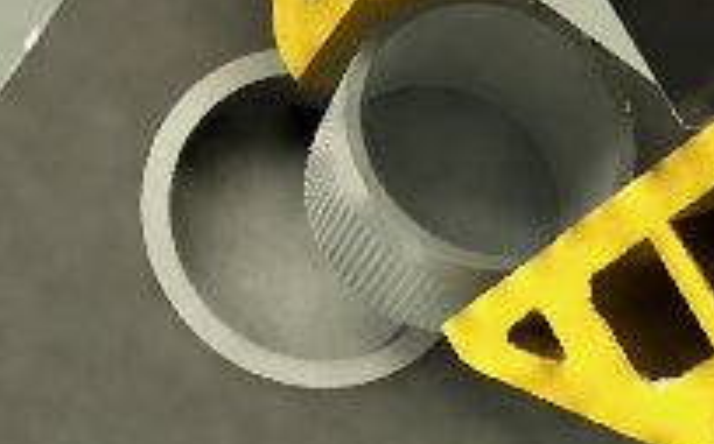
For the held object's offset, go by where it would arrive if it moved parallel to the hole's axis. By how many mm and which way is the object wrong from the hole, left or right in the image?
10 mm right

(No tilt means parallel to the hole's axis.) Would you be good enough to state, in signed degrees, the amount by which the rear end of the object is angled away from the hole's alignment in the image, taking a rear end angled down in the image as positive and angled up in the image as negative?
-8°

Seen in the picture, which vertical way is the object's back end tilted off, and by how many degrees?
Up, 8°

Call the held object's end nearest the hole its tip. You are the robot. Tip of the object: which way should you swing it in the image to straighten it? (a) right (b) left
b
